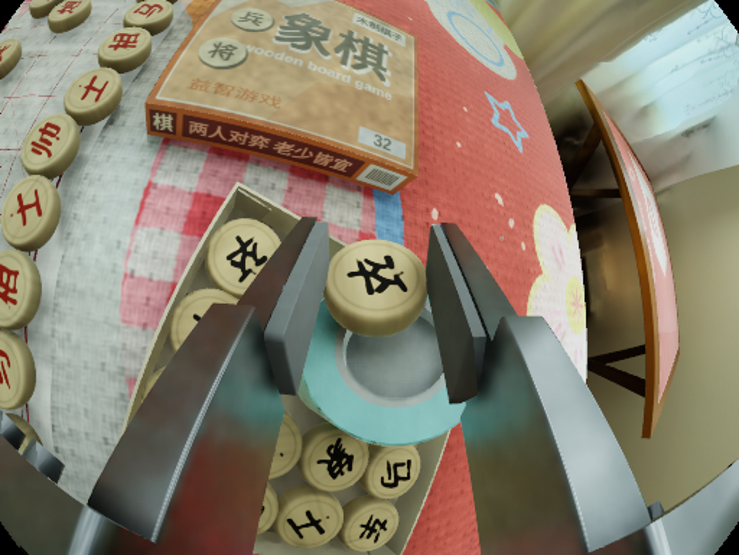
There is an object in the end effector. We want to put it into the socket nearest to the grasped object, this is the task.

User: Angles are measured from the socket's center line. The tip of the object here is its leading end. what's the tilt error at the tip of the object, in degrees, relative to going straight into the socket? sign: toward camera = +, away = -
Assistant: +5°
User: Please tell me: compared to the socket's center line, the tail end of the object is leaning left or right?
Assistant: Right
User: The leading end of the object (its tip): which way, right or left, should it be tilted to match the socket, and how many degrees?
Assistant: Right, 4°
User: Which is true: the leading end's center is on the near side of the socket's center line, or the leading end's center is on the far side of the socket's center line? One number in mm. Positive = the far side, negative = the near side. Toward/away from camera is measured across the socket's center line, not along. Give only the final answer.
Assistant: 12.9
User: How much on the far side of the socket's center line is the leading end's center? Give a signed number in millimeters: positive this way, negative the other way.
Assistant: 12.9
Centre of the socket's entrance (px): (396, 346)
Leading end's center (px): (374, 297)
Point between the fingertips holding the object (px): (378, 247)
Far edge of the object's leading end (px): (374, 262)
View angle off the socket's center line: 21°
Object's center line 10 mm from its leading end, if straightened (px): (373, 278)
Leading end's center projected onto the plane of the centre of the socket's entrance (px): (375, 307)
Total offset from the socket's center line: 14.1 mm
